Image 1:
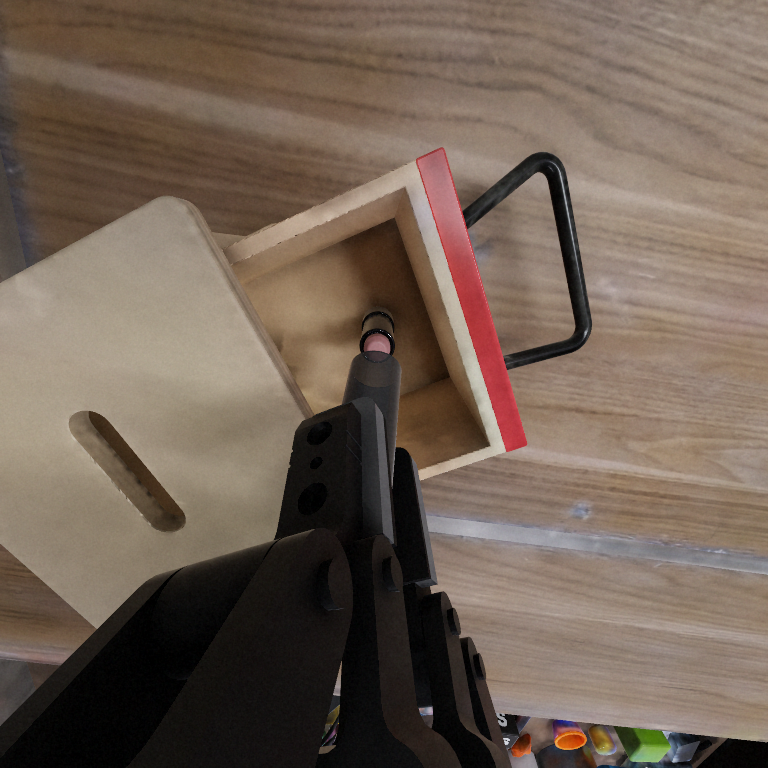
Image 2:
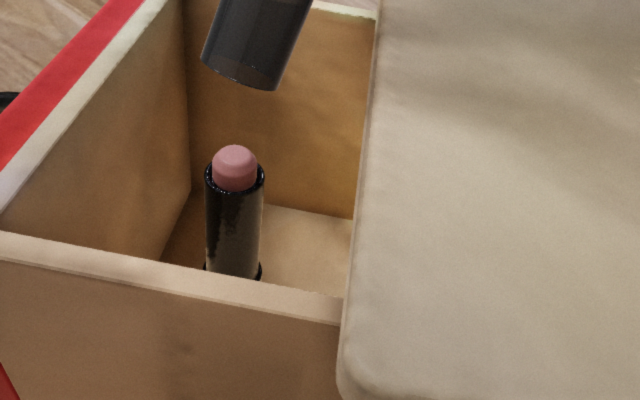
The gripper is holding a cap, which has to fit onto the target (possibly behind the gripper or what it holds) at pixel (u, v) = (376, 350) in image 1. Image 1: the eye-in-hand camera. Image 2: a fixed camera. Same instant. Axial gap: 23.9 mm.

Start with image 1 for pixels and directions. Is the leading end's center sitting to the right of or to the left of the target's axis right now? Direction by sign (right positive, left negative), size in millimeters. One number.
0
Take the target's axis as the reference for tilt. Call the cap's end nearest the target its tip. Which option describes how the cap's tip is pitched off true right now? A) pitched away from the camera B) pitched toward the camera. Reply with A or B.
B
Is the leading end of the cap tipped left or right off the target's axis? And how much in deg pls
Right, 3°
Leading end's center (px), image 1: (375, 370)
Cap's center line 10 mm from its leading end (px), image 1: (372, 390)
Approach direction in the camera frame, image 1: [0.00, -0.37, 0.93]
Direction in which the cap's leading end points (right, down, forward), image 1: [0.09, -0.71, 0.69]
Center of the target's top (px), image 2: (235, 154)
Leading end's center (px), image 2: (239, 72)
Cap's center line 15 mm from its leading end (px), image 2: (263, 8)
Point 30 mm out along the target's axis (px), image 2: (239, 49)
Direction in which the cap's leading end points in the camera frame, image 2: [-0.40, 0.83, 0.38]
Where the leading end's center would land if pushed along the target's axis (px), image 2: (236, 152)
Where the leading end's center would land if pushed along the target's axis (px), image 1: (377, 351)
